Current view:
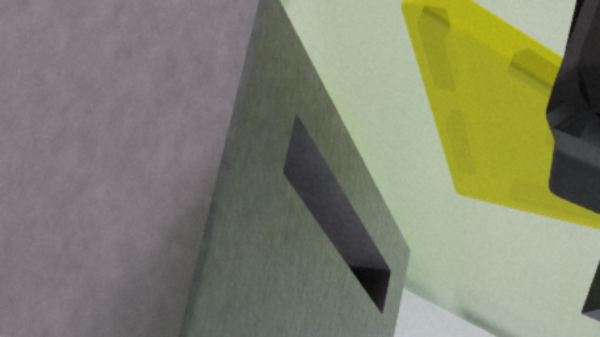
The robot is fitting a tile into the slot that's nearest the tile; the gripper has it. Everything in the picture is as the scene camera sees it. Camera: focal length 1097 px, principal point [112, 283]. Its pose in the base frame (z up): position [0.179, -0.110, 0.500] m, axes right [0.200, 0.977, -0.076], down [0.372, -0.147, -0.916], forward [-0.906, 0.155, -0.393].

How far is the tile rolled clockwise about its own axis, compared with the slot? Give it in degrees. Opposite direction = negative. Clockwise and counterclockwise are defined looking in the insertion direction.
0.6
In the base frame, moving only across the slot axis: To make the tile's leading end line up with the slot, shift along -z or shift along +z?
-z
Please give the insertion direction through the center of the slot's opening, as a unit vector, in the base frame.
[-0.63, -0.77, 0.00]
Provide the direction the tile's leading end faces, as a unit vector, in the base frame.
[-0.70, -0.71, 0.14]
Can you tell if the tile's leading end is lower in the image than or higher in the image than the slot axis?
Higher
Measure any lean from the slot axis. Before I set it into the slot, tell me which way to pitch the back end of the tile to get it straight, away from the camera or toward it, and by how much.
Away from the camera by 2.5°
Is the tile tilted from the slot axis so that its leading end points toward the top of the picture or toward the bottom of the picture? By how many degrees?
Up, 9.0 deg
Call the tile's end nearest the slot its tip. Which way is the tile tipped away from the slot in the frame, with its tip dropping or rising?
rising
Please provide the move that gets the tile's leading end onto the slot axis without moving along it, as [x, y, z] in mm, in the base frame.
[6.0, -4.9, -21.9]
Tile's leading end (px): [437, 100]
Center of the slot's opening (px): [346, 230]
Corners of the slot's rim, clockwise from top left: [296, 112], [391, 271], [382, 315], [282, 172]
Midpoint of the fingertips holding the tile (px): [585, 176]
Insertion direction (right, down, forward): [-0.88, -0.12, 0.45]
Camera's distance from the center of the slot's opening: 19.7 cm
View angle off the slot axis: 74.5 deg
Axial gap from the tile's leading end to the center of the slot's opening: 13.1 mm
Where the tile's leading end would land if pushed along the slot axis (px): [360, 97]
